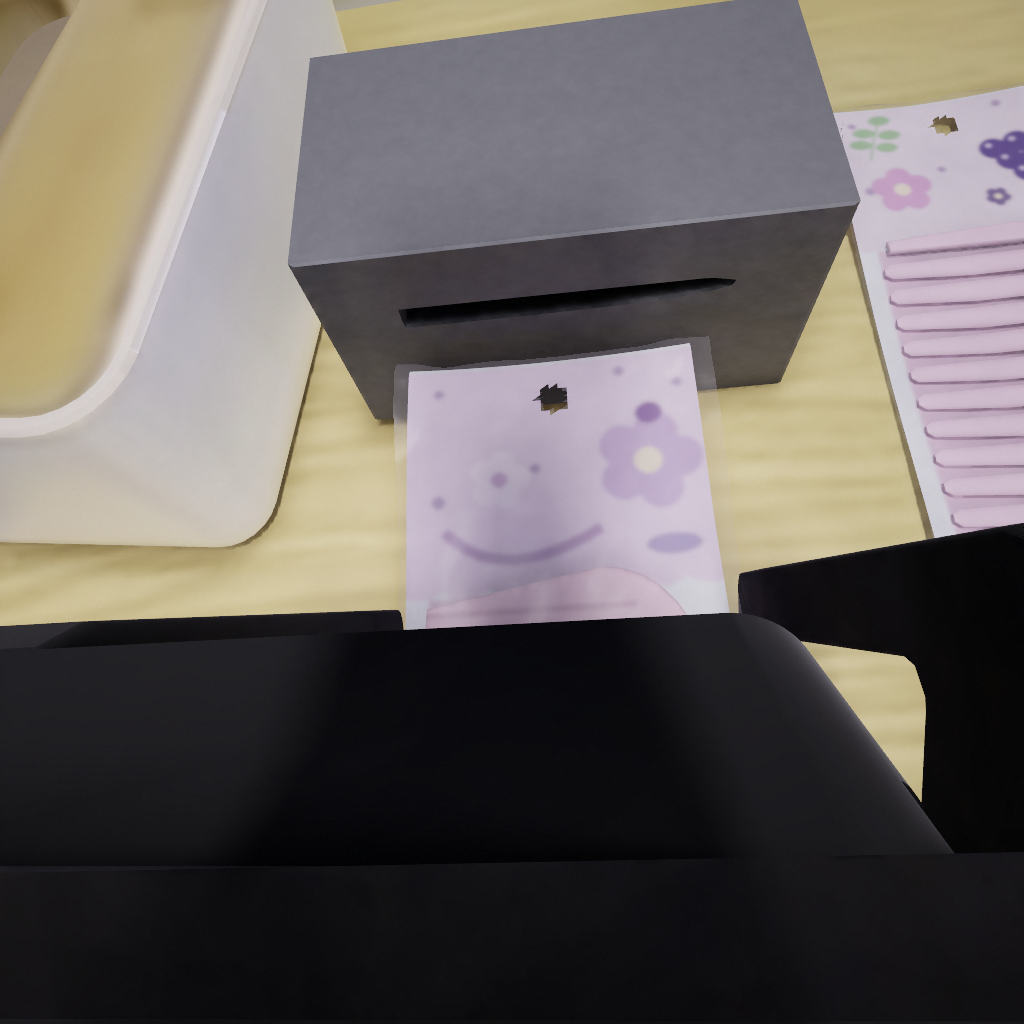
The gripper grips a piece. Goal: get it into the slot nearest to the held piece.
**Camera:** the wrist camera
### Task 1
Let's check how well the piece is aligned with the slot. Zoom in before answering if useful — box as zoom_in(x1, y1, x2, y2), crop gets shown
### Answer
zoom_in(280, 230, 900, 850)
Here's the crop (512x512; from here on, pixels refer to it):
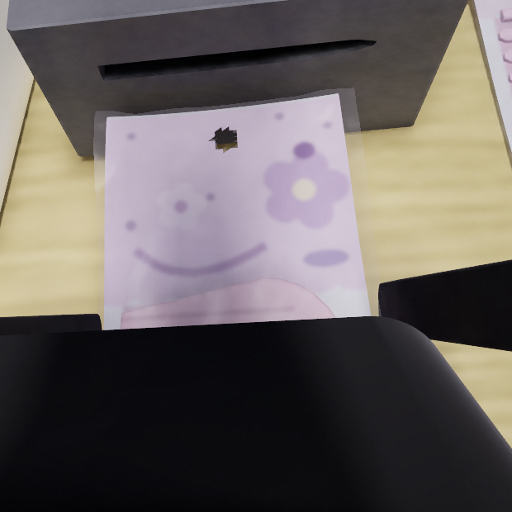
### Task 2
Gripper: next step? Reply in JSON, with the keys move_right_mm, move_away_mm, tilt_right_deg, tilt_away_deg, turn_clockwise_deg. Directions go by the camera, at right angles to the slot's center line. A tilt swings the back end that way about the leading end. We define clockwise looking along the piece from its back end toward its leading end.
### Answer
{"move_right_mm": 3.8, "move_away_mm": -9.3, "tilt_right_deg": 0, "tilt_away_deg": -1, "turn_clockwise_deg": 0}
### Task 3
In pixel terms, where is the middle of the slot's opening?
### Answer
[235, 59]
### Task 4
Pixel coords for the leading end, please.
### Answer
[222, 100]
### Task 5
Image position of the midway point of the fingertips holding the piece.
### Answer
[237, 329]
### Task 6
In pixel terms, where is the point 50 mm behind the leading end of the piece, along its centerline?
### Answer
[238, 293]
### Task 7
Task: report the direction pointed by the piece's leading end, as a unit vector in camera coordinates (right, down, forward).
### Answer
[-0.05, -0.93, 0.37]
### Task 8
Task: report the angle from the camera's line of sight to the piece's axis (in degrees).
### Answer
56°
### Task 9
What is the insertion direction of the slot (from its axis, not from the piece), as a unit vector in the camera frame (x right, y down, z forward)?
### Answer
[-0.04, -0.92, 0.39]
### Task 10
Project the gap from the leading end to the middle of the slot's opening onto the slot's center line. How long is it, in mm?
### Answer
5 mm
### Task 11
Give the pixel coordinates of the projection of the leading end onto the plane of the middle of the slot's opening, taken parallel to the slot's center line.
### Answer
[221, 85]
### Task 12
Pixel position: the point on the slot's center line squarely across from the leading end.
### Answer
[236, 75]
